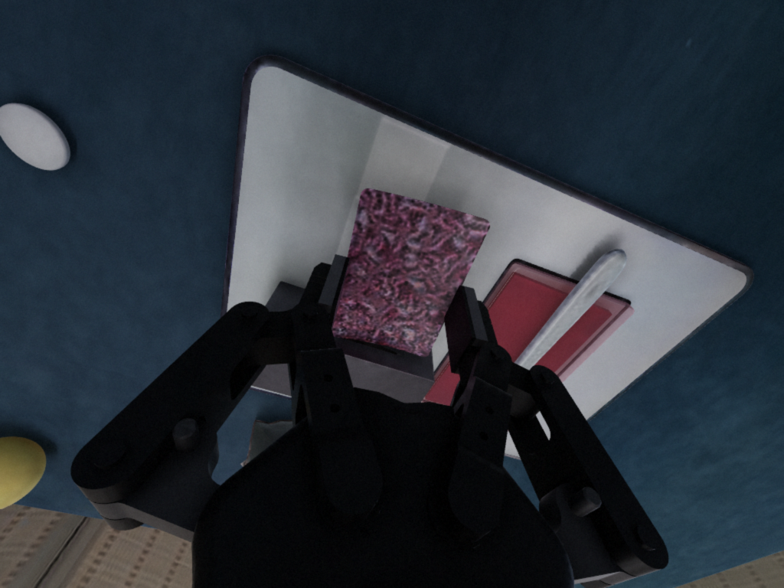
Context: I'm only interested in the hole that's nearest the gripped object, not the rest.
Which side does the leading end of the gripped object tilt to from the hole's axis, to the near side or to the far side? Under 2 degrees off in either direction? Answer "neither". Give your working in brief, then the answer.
If it were straight, the gripped object would be seen about 48° from end-on
It's seen about 45° from end-on
Its back end leans 48 - 45 = 3° to the near side, so its leading end points to the far side
=> Far side
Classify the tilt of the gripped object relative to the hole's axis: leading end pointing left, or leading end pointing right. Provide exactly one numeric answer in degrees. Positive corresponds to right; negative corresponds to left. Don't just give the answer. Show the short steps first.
Leading end at (379,345)
50 mm back along its center line: (405,273)
If it were straight, that would be at (415,274)
The difference has a component of 10.0 px left
At about 2.13 px/mm, that's 10.0 / 2.13 = 4.7 mm
Its back end leans asin(4.7 / 50) = 5° that way, so its leading end points right
=> 5
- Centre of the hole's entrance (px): (349,337)
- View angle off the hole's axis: 48 degrees
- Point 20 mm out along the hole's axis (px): (360,311)
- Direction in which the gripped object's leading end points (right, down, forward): [-0.26, 0.77, 0.58]
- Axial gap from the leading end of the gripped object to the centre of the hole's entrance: 3.3 mm
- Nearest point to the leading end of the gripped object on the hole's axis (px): (351,333)
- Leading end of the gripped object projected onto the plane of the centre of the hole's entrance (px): (377,349)
